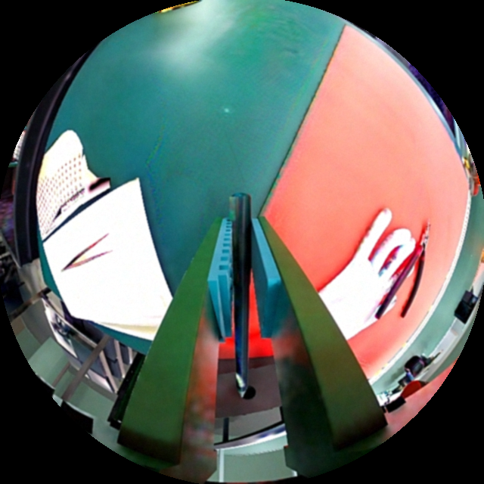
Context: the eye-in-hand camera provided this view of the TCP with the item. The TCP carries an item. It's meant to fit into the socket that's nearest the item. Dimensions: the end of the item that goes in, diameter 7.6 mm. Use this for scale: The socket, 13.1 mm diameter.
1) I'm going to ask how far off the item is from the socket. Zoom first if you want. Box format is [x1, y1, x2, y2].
[190, 340, 290, 440]
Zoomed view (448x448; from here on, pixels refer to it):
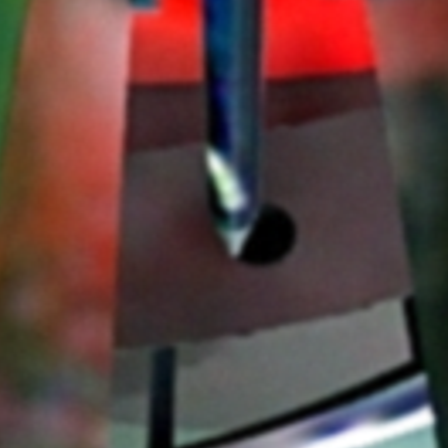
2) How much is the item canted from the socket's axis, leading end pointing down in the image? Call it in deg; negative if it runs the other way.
25
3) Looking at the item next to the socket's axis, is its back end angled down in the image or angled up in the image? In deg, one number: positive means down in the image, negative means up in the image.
-25
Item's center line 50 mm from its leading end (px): (233, 79)
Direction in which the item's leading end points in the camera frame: [0.00, 0.99, 0.14]
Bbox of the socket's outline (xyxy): [223, 202, 295, 264]
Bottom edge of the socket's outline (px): (259, 265)
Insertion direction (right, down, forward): [0.01, 0.84, 0.55]
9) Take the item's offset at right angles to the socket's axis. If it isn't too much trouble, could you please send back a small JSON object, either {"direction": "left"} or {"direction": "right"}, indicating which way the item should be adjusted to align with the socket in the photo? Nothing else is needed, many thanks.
{"direction": "right"}
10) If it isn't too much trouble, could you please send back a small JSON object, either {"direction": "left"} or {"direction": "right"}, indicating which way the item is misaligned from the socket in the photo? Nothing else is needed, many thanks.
{"direction": "left"}
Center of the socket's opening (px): (259, 233)
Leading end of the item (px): (234, 252)
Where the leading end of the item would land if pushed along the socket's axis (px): (234, 254)
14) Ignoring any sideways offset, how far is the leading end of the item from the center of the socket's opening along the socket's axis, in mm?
Hard to tell from nearly end-on: roughly 0 to 12 mm. A look from the side would settle it.
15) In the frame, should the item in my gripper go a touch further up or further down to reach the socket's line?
up
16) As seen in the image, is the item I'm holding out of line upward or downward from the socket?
downward
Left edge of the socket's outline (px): (222, 233)
